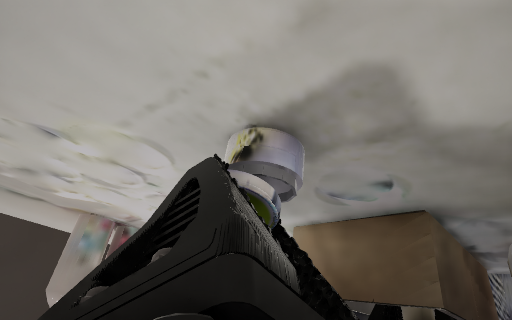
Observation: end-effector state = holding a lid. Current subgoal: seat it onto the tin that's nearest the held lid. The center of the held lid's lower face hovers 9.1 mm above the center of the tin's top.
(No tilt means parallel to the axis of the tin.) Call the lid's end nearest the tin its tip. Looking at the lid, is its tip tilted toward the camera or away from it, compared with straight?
away
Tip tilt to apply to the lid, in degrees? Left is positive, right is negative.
+2.5°
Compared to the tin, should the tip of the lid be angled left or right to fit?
Left.
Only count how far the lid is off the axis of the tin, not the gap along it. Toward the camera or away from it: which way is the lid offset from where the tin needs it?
Toward
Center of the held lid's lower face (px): [235, 200]
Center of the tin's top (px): [260, 190]
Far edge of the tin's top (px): [257, 203]
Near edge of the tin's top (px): [264, 174]
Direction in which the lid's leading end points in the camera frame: [0.15, -0.67, 0.72]
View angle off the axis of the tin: 66.8°
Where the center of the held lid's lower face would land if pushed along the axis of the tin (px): [238, 182]
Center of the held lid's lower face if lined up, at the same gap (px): [257, 208]
